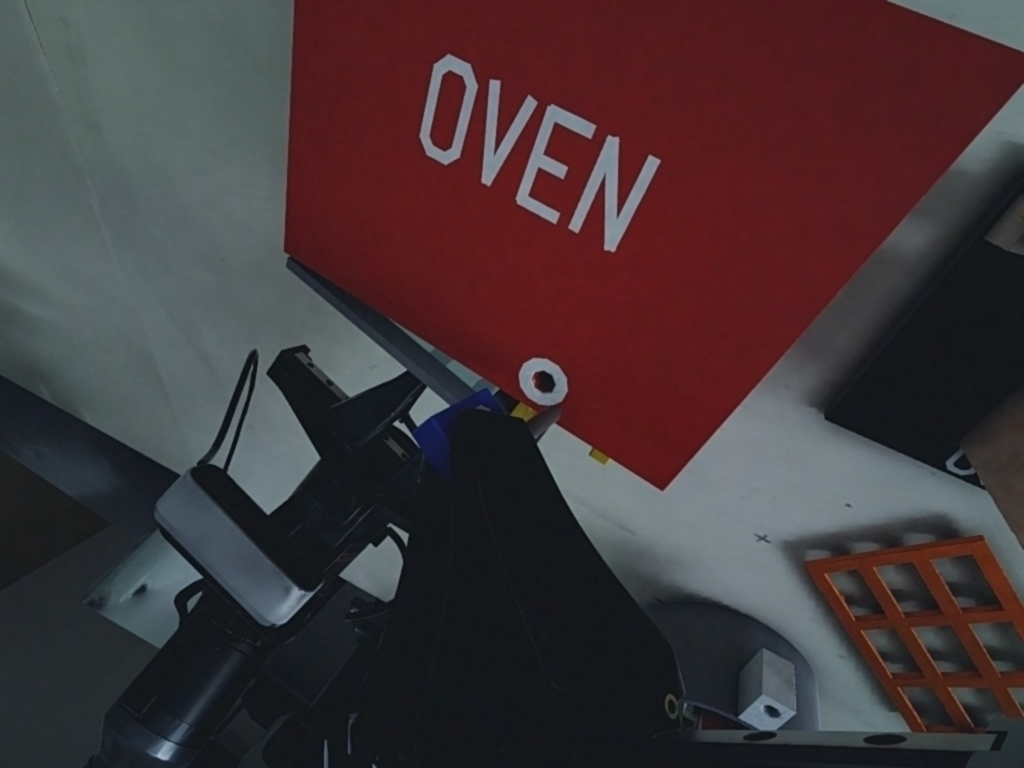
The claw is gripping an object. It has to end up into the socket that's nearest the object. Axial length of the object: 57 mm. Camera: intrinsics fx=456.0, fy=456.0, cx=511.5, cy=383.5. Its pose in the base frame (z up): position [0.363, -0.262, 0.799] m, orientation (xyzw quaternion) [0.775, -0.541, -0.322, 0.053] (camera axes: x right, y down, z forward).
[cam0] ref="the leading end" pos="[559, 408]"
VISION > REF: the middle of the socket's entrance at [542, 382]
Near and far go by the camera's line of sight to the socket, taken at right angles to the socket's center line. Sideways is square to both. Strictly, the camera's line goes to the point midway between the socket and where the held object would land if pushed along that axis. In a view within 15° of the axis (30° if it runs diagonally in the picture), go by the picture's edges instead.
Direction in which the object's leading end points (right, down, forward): [0.54, -0.30, 0.79]
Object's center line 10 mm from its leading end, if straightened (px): [548, 422]
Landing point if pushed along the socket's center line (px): [571, 392]
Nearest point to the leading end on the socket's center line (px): [528, 397]
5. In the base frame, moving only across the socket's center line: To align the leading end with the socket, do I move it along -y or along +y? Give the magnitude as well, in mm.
11.9 mm +y
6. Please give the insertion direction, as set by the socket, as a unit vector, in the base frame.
[0.00, 0.00, -1.00]
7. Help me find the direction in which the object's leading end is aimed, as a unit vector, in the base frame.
[-0.08, -0.14, -0.99]
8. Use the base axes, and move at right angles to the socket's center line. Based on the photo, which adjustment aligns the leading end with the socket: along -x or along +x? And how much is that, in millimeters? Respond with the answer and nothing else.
1.5 mm -x
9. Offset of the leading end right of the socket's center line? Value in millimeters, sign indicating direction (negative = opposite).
10.9
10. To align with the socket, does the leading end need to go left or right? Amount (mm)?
10.9 mm left
